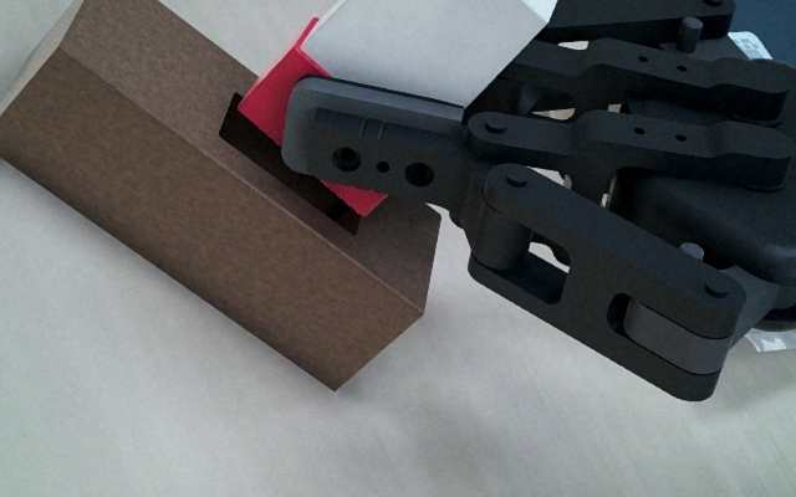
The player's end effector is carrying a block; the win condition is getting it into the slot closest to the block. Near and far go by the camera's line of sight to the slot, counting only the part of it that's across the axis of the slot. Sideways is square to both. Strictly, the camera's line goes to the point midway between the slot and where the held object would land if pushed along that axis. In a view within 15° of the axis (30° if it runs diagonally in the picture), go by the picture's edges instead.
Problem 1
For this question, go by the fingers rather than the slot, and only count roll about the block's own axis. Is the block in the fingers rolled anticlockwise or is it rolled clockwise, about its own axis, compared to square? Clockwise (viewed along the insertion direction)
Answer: clockwise
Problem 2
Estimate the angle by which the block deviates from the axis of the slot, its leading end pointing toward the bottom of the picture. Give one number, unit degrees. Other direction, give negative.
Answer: 1
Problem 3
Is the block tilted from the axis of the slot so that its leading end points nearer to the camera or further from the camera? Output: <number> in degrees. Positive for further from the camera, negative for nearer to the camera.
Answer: 0
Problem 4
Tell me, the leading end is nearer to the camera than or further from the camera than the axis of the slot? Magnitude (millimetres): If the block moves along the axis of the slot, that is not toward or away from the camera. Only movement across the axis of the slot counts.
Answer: further, 0.2 mm
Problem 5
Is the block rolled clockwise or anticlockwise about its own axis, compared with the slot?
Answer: clockwise
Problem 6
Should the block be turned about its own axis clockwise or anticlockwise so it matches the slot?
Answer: anticlockwise
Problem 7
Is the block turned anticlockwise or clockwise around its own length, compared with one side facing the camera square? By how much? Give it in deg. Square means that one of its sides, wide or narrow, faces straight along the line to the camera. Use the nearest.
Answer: anticlockwise, 7°
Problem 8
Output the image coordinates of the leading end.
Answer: (311, 146)
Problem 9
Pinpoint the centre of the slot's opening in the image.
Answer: (295, 163)
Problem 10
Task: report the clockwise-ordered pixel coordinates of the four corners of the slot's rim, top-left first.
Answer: (234, 90), (367, 190), (355, 237), (217, 135)
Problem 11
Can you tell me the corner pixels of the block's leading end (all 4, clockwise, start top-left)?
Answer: (259, 75), (382, 182), (363, 218), (235, 108)
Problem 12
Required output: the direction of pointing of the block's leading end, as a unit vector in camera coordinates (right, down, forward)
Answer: [-0.62, 0.58, 0.53]
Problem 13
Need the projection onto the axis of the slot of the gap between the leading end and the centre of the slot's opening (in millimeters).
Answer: 6.3 mm
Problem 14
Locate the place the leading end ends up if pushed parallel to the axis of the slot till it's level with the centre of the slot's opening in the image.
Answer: (294, 162)
